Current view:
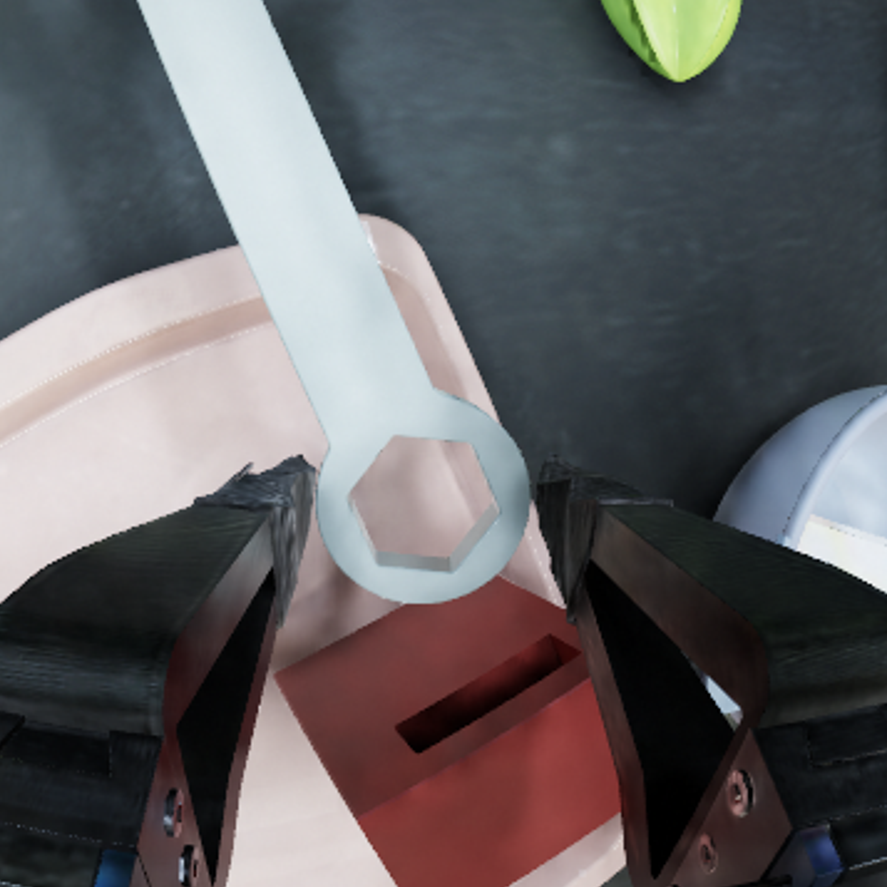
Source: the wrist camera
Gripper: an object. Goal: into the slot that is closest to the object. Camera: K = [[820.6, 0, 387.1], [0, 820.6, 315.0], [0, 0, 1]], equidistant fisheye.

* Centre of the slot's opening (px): x=487, y=691
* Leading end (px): x=463, y=586
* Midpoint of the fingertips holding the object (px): x=422, y=476
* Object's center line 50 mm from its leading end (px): x=350, y=337
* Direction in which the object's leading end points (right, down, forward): [0.41, 0.91, 0.03]
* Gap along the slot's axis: 23.2 mm
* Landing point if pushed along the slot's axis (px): x=505, y=683
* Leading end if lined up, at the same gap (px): x=444, y=595

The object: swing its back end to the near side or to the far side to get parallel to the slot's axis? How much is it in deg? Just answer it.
Near side, 3°

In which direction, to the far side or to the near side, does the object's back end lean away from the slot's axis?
Far side

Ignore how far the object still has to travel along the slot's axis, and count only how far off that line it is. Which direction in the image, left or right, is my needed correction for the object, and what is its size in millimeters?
Left, 3.8 mm

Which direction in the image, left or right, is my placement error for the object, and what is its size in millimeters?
Right, 3.8 mm

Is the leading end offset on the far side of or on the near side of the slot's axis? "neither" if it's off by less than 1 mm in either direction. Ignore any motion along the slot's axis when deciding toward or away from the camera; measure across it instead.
neither

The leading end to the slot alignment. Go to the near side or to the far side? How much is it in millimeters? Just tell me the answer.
Near side, 0.1 mm

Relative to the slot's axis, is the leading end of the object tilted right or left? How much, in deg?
Right, 1°

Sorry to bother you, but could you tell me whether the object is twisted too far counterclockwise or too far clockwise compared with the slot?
Clockwise

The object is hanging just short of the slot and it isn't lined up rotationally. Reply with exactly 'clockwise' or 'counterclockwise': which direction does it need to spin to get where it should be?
counterclockwise
